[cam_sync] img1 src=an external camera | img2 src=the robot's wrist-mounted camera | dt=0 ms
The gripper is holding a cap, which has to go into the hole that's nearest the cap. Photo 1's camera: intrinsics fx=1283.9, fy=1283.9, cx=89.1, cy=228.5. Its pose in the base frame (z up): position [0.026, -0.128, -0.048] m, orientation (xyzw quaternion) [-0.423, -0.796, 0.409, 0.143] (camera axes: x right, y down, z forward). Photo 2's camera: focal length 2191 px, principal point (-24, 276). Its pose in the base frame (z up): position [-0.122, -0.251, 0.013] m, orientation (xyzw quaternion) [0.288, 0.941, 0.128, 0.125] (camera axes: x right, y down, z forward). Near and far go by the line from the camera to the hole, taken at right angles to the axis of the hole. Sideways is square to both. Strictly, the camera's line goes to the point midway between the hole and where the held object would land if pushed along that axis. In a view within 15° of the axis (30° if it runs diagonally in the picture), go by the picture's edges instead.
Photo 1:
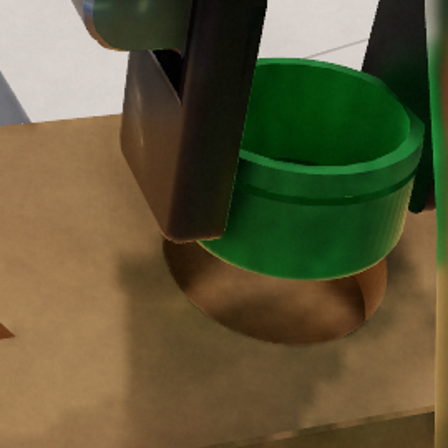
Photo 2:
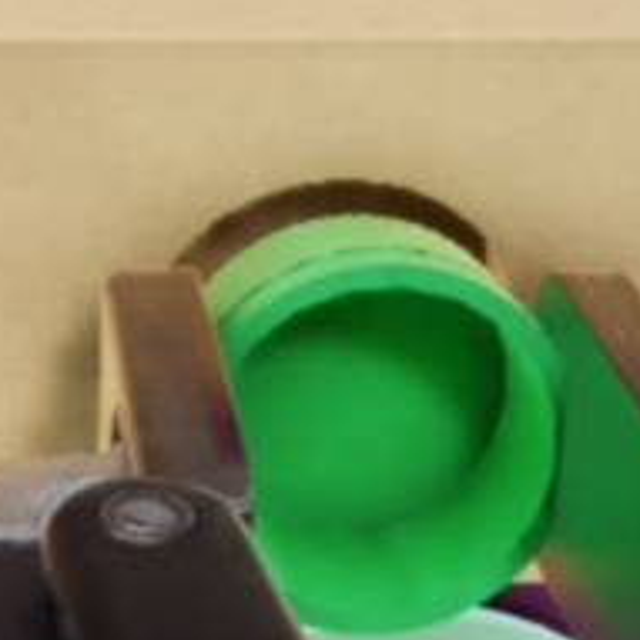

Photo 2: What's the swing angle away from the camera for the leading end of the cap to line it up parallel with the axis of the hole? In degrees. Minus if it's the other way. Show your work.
Leading end at (341, 380)
10 mm back along its center line: (364, 424)
If it were straight, that would be at (362, 456)
The difference has a component of 27.3 px nearer to the camera
At about 10.15 px/mm, that's 27.3 / 10.15 = 2.7 mm
Its rear end leans asin(2.7 / 10) = 16° that way, so its leading end points further from the camera
So: -16

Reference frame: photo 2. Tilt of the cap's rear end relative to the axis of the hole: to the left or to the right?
right
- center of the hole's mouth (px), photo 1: (275, 250)
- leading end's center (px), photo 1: (287, 221)
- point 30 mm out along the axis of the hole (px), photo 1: (337, 89)
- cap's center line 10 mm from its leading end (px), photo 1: (297, 156)
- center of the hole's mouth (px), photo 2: (327, 339)
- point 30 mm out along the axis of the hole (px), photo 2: (393, 576)
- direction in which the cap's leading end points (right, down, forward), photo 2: [-0.02, -0.29, 0.96]
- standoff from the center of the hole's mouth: 5.9 mm
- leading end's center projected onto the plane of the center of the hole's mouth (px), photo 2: (329, 339)
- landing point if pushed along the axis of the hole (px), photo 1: (276, 249)

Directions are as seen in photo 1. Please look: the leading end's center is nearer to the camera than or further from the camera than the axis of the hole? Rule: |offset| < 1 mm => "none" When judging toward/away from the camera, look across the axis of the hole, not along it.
none
